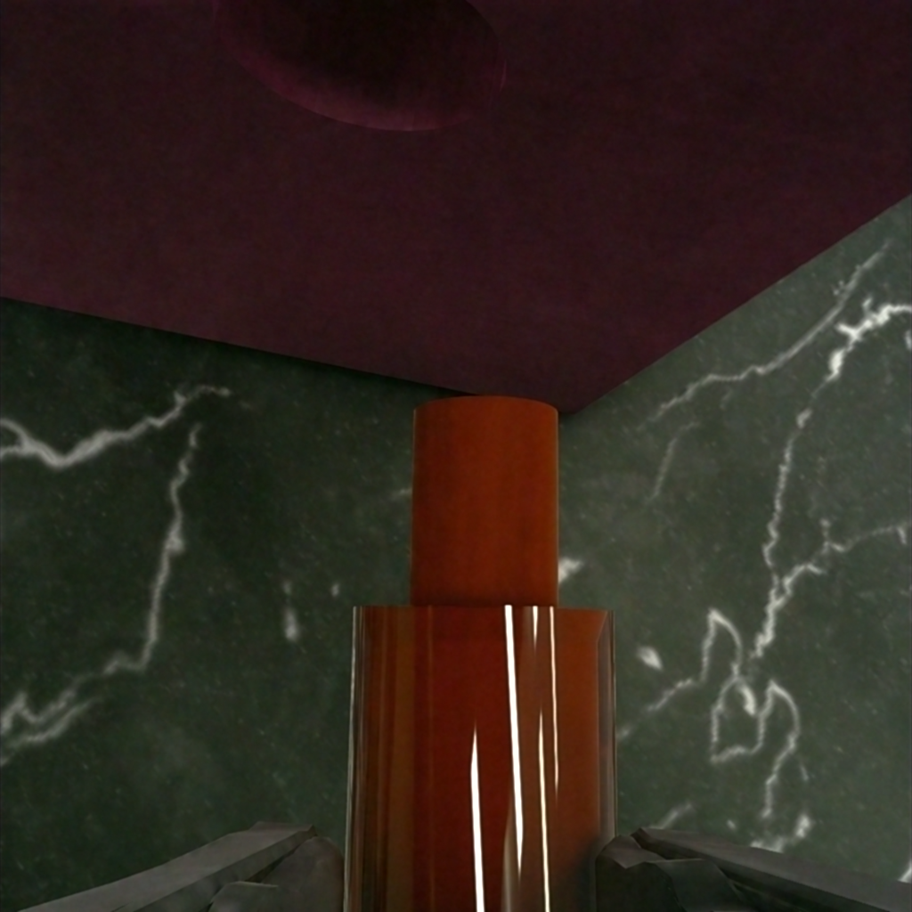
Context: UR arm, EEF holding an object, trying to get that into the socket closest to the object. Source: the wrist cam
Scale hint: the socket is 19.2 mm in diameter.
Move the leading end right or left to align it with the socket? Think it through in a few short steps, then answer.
Leading end at [485, 413], socket at [361, 51]
Gap along the axis ≈ 22.3 mm
Pushed straight in, it lands at [537, 93]
Its miss has a component of 181.1 px right
Scale that way ≈ 15.15 px/mm
Offset = 181.1 / 15.15 = 12.0 mm
Answer: left

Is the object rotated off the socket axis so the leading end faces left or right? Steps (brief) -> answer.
Leading end at [485, 413]
20 mm back along its center line: [482, 744]
If it were straight, that would be at [432, 739]
The difference has a component of 49.0 px right
At about 16.85 px/mm, that's 49.0 / 16.85 = 2.9 mm
Its tail end leans asin(2.9 / 20) = 8° that way, so its leading end points left
Answer: left

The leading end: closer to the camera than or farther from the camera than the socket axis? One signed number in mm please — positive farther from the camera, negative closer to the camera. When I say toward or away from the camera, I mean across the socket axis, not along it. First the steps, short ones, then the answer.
Leading end at [485, 413], socket at [361, 51]
Gap along the axis ≈ 22.3 mm
Pushed straight in, it lands at [537, 93]
Its miss has a component of 4.6 px farther from the camera
Scale that way ≈ 8.55 px/mm
Offset = 4.6 / 8.55 = 0.5 mm
Answer: 0.5

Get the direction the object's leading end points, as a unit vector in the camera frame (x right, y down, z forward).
[0.02, -0.98, 0.18]

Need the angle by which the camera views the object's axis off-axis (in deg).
77°

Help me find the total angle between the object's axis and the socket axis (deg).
8°
